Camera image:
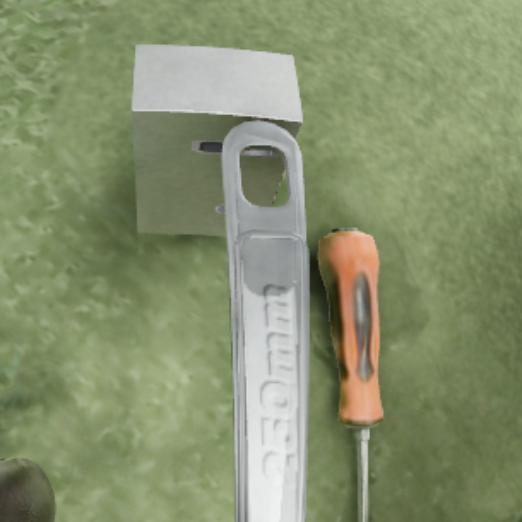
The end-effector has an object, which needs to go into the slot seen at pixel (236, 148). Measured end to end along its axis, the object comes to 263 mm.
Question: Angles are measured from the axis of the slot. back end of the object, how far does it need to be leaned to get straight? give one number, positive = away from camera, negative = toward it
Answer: -11°
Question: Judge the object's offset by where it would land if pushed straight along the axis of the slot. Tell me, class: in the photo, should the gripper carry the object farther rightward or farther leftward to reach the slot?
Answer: It should carry it farther leftward.
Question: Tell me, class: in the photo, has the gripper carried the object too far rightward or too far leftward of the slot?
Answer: It has carried it too far rightward.
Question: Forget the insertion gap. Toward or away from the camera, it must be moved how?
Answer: Away from the camera
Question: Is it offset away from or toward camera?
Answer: Toward
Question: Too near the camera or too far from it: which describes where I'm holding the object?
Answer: Too near the camera.
